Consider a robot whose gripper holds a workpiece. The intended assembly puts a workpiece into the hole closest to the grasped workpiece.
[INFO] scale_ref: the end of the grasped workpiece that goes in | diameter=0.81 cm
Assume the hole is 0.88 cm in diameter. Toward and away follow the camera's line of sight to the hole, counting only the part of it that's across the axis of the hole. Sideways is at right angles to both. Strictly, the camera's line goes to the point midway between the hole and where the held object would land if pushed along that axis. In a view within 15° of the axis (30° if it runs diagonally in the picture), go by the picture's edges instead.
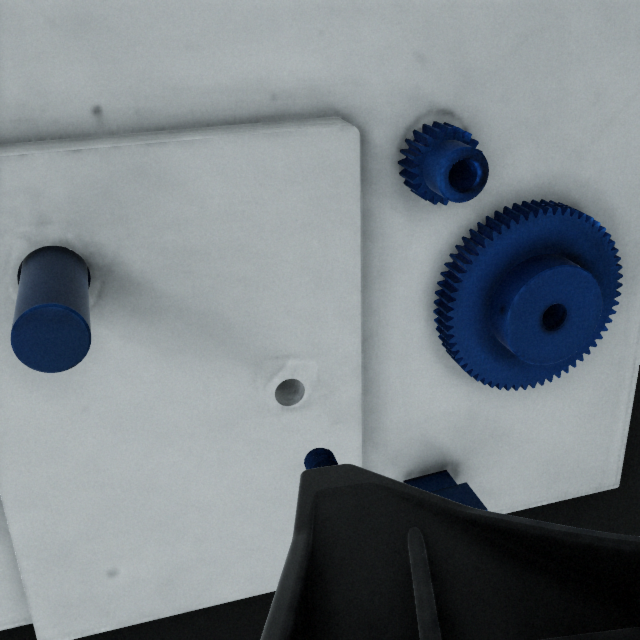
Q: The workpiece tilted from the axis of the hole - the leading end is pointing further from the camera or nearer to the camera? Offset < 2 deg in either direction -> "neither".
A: further
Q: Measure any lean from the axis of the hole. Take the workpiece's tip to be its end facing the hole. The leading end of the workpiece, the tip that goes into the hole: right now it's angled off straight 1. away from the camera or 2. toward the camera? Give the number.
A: 1
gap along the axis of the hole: 31.2 mm
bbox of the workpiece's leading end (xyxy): [303, 446, 335, 474]
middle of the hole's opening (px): (290, 392)
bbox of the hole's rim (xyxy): [275, 379, 304, 406]
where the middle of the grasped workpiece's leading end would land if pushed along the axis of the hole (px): (289, 401)
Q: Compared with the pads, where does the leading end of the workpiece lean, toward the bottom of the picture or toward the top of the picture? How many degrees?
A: Hard to tell from this view: probably between 13.0 deg up and 19.0 deg down. A closer look or another angle would help.
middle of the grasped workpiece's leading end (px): (319, 460)
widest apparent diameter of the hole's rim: 30 px
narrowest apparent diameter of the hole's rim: 25 px
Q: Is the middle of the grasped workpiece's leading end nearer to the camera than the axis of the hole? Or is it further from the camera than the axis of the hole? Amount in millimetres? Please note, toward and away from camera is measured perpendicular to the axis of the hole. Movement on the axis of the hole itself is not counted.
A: further, 2.7 mm
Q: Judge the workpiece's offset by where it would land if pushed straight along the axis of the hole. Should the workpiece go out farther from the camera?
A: No
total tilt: 8.8 deg
